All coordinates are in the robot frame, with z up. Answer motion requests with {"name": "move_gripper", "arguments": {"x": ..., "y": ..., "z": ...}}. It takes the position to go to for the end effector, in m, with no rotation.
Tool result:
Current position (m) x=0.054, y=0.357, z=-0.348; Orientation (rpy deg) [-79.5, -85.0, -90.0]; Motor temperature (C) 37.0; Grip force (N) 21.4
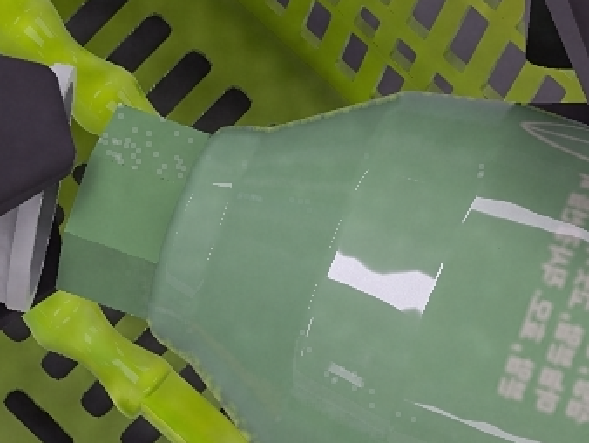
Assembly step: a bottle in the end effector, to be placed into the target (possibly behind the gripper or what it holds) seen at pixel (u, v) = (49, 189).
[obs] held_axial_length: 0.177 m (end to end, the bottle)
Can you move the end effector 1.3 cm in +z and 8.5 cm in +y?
{"name": "move_gripper", "arguments": {"x": 0.054, "y": 0.442, "z": -0.335}}
